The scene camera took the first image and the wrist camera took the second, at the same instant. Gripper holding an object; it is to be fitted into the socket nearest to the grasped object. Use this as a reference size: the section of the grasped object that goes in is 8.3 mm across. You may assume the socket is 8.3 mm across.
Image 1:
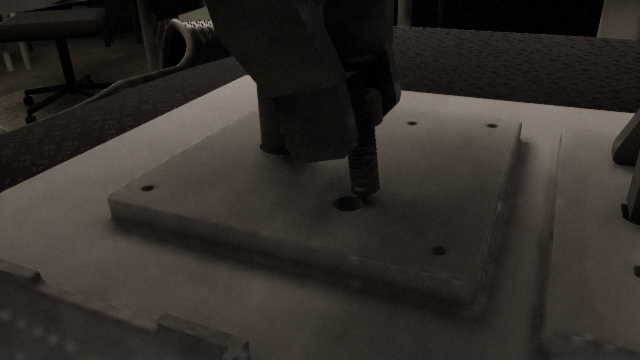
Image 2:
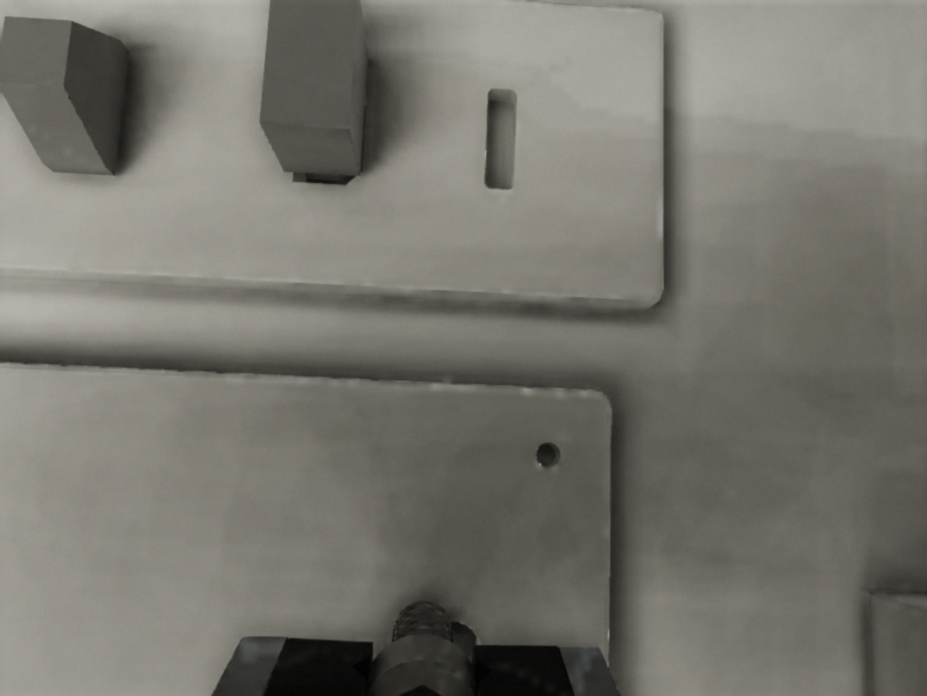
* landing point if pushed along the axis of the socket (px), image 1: x=365, y=198
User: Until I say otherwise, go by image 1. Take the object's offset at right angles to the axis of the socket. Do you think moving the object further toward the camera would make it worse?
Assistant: No
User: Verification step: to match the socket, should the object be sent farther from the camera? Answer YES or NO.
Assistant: NO
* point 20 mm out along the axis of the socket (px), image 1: x=347, y=138
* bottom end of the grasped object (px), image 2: x=422, y=629
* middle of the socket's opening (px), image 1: x=347, y=203
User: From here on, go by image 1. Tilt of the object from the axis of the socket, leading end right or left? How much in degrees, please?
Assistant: right, 5.7°
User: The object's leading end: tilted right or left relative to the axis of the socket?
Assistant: right
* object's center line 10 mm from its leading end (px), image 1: x=362, y=157
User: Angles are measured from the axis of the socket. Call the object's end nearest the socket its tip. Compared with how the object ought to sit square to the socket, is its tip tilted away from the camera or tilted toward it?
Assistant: Toward it
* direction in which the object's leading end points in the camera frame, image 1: [0.12, 0.90, 0.41]
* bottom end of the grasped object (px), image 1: x=365, y=189
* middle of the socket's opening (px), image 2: x=451, y=652
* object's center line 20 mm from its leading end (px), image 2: x=421, y=688
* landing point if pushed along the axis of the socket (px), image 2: x=423, y=624
